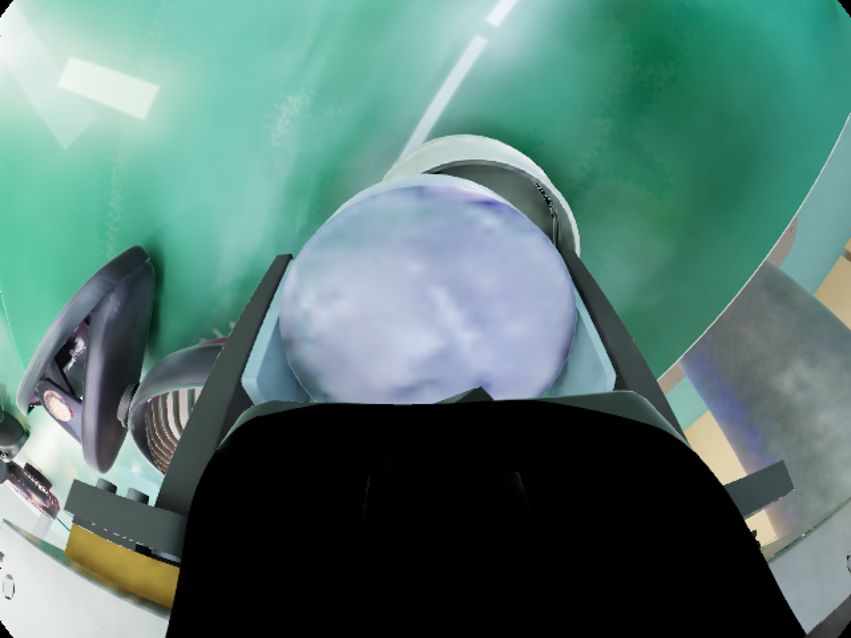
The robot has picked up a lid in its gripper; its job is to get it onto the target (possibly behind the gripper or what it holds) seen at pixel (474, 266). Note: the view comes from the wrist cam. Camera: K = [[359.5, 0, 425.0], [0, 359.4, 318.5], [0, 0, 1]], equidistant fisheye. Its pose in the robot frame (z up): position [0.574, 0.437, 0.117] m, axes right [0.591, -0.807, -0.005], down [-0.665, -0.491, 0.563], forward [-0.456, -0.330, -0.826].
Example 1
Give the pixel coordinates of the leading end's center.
[427, 301]
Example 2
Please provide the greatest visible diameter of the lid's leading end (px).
244 px
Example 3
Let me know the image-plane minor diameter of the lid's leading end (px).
220 px
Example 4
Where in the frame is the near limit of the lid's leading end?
[406, 175]
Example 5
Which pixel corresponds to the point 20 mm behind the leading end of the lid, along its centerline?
[429, 346]
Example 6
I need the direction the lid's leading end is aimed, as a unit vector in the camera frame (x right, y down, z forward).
[-0.02, -0.49, 0.87]
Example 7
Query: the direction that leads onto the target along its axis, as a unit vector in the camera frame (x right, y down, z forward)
[0.00, -0.56, 0.83]
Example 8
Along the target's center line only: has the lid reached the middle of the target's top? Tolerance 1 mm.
No
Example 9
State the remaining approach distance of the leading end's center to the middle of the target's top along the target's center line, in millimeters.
7.8 mm
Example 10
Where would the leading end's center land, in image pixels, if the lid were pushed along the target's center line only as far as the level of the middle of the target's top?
[427, 285]
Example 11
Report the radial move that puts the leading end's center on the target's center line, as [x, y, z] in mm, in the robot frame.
[12.0, -6.3, 0.0]
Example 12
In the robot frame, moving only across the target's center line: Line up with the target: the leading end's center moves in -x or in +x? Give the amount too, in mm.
+x, 12.0 mm
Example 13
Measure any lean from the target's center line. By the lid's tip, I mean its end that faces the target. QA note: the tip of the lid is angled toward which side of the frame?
Left
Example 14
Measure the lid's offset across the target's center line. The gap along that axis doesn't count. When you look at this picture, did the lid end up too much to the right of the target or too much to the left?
left
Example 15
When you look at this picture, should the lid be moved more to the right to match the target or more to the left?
right
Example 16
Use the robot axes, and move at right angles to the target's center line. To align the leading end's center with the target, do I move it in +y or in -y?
-y
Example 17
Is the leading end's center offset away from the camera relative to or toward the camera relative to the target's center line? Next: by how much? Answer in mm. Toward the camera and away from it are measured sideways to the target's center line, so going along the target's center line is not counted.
Away, 4.2 mm
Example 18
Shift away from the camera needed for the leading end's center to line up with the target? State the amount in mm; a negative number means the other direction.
-4.2
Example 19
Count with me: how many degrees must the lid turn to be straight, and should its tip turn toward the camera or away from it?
4 degrees, toward the camera.
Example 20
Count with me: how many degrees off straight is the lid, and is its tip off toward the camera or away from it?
4 degrees, away from the camera.
